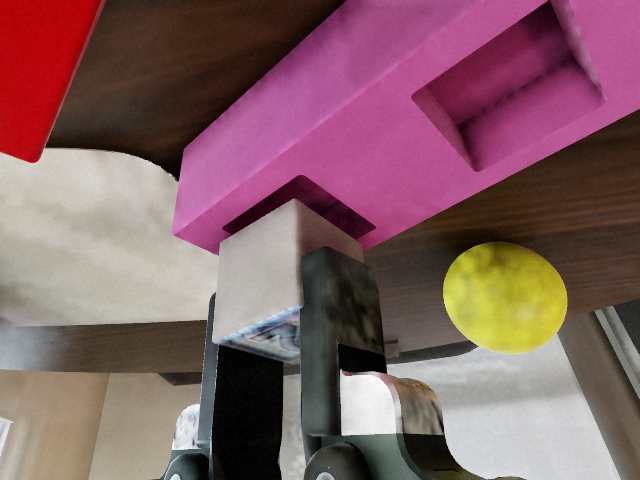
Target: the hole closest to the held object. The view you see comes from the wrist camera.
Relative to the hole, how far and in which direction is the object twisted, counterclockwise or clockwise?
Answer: It's twisted 2° clockwise.

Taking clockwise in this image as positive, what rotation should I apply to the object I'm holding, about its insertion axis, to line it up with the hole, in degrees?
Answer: -2°

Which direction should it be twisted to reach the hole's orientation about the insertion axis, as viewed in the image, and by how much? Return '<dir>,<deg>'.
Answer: counterclockwise,2

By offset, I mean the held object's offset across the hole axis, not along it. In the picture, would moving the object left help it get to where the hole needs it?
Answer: No

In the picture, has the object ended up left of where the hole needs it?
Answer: Yes

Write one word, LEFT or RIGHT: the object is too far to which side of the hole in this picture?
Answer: LEFT

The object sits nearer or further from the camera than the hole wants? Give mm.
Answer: Further, 5.2 mm.

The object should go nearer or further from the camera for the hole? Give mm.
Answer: Nearer, 5.2 mm.
